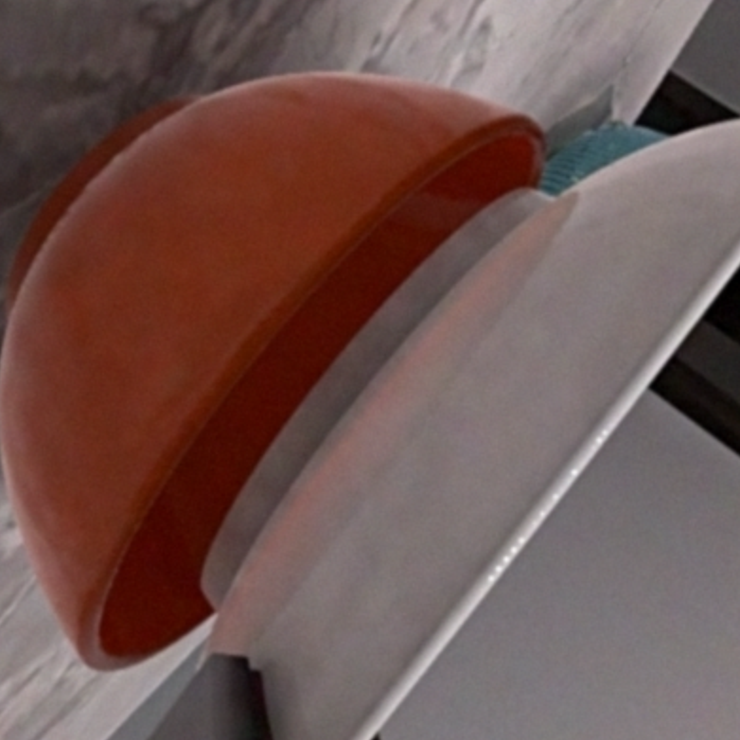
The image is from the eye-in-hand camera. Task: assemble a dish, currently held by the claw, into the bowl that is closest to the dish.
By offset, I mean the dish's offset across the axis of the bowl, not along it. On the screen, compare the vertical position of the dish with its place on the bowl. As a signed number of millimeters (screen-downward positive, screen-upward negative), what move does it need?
+4.9 mm

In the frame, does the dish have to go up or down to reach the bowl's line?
It has to go down in the frame.
